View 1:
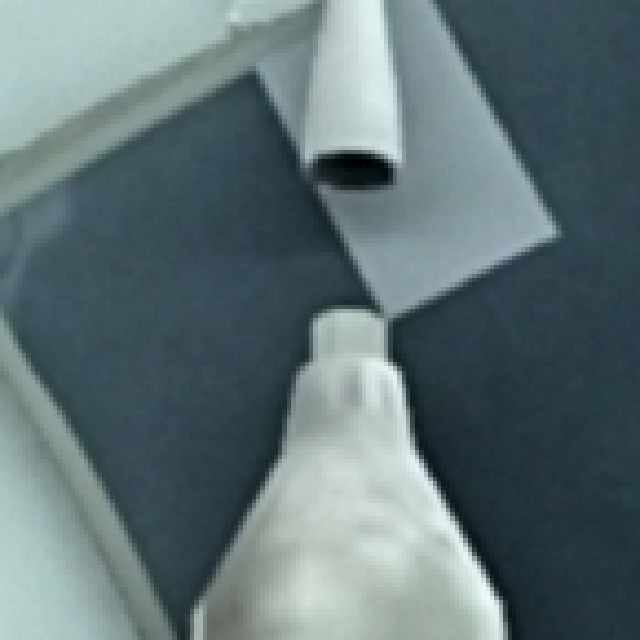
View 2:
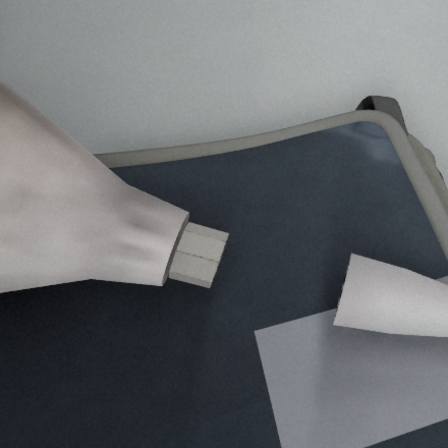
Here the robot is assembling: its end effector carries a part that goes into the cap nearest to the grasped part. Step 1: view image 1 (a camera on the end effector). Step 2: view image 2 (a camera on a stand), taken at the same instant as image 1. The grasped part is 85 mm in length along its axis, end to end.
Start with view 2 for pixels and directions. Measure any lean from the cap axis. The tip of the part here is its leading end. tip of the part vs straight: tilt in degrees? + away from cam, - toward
+8°
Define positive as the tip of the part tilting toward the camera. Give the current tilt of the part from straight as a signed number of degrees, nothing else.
-8
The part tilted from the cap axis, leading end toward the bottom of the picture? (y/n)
yes
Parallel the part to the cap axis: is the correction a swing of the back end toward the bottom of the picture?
yes
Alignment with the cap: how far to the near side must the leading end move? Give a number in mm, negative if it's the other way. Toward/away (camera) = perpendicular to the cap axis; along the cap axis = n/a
0.1
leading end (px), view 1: (349, 327)
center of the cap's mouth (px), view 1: (352, 172)
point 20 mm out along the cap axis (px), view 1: (351, 290)
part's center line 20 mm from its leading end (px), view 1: (349, 445)
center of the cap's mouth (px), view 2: (342, 288)
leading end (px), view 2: (219, 260)
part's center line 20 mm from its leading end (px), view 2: (117, 233)
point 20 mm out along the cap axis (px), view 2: (248, 268)
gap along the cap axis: 26.1 mm
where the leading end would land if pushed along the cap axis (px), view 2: (342, 287)
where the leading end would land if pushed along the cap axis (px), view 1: (350, 172)
